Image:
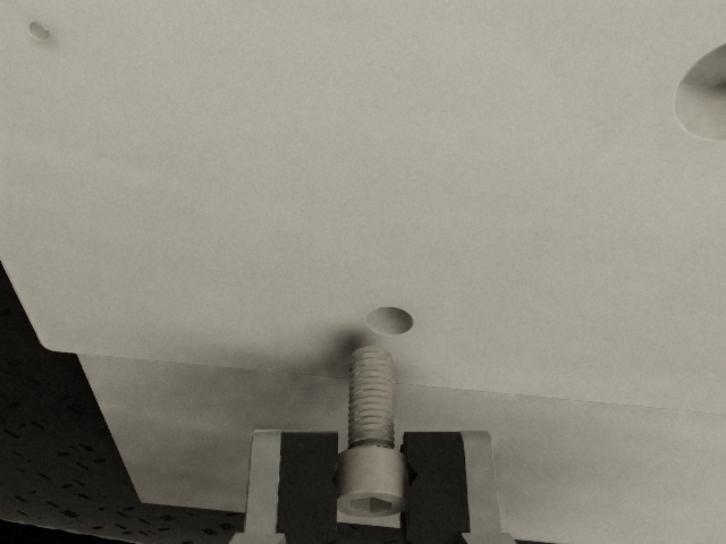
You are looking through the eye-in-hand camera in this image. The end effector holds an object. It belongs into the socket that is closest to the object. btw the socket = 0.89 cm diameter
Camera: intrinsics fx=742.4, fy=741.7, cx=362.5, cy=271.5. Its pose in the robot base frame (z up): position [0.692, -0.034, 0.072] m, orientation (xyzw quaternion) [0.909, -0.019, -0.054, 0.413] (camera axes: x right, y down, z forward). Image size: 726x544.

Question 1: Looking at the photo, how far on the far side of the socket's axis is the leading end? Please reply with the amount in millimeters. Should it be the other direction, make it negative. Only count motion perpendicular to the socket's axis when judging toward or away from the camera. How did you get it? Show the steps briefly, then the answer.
Leading end at (371, 357), socket at (389, 322)
Gap along the axis ≈ 8.5 mm
Pushed straight in, it lands at (374, 321)
Its miss has a component of 0.8 px to the far side
Scale that way ≈ 3.08 px/mm
Offset = 0.8 / 3.08 = 0.3 mm
Answer: 0.3

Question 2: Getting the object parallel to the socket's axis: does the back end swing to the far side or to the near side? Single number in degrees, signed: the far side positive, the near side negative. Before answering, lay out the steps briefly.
Leading end at (371, 357)
20 mm back along its center line: (371, 458)
If it were straight, that would be at (362, 453)
The difference has a component of 4.5 px to the far side
At about 2.71 px/mm, that's 4.5 / 2.71 = 1.7 mm
Its back end leans asin(1.7 / 20) = 5° that way, so its leading end points to the near side
Answer: -5

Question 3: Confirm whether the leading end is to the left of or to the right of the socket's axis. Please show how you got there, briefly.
Leading end at (371, 357), socket at (389, 322)
Gap along the axis ≈ 8.5 mm
Pushed straight in, it lands at (374, 321)
Its miss has a component of 14.8 px left
Scale that way ≈ 5.1 px/mm
Offset = 14.8 / 5.1 = 2.9 mm
Answer: left

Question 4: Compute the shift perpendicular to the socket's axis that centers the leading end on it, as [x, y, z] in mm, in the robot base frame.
[2.9, 0.0, 0.0]

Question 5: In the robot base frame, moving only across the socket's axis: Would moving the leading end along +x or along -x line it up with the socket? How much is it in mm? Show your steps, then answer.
Move right ≈ 2.9 mm, along [0.99, -0.11, 0.00]
Move to the far side ≈ -0.3 mm, along [-0.11, -0.99, 0.00]
x: 2.9 × 0.99 + -0.3 × -0.11 = 2.9 mm
Answer: +x, 2.9 mm

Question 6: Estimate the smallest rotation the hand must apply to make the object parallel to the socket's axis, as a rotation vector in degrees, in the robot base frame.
[-5, -4, 0]

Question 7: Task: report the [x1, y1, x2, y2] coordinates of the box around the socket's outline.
[366, 307, 412, 335]

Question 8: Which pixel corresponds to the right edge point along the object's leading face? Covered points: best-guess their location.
(393, 357)

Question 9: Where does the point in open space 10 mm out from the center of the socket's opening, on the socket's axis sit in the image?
(386, 364)

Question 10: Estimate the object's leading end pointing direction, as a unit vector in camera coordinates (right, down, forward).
[0.01, -0.81, 0.59]

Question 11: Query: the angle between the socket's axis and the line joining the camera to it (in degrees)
53 degrees

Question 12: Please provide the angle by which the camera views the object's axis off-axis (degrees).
61 degrees
